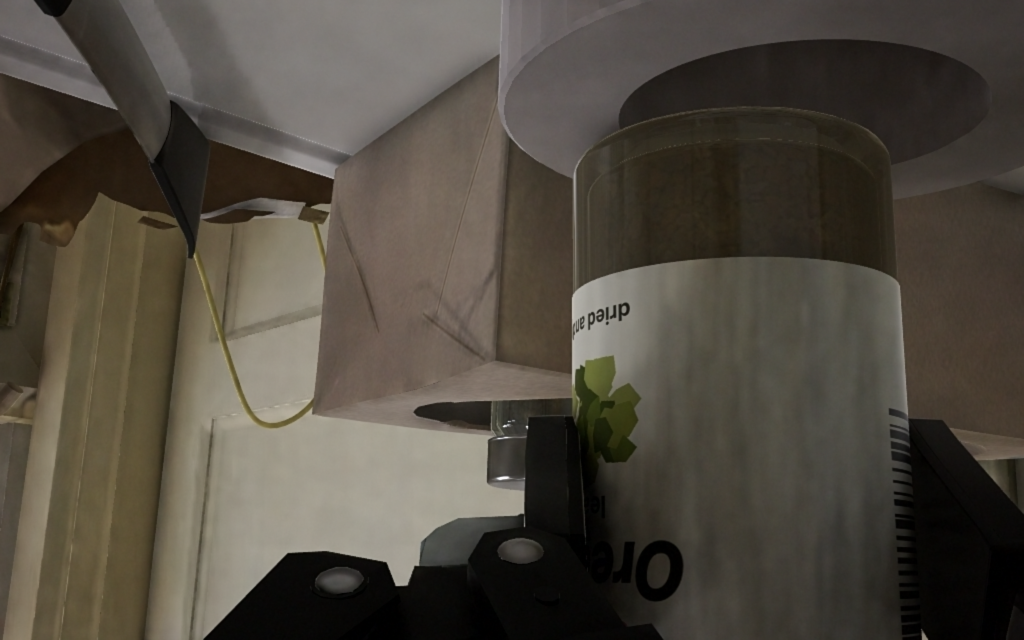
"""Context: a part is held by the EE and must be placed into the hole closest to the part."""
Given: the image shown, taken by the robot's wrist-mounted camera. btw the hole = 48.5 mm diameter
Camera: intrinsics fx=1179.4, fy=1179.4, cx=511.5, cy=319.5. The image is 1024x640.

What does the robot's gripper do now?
Move the part 9.8 mm right and 10.4 mm closer to the camera. Then push it straight in.
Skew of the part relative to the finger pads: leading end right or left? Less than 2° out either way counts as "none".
none
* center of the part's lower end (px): (727, 159)
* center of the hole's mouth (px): (798, 119)
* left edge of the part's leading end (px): (577, 169)
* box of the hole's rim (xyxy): [618, 39, 992, 178]
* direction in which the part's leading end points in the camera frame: [0.01, -0.98, 0.21]
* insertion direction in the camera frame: [0.03, -0.98, 0.21]
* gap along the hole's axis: 1.6 mm
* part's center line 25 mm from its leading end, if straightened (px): (728, 328)
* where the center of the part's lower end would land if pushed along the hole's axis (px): (727, 149)
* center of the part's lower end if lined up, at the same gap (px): (798, 130)
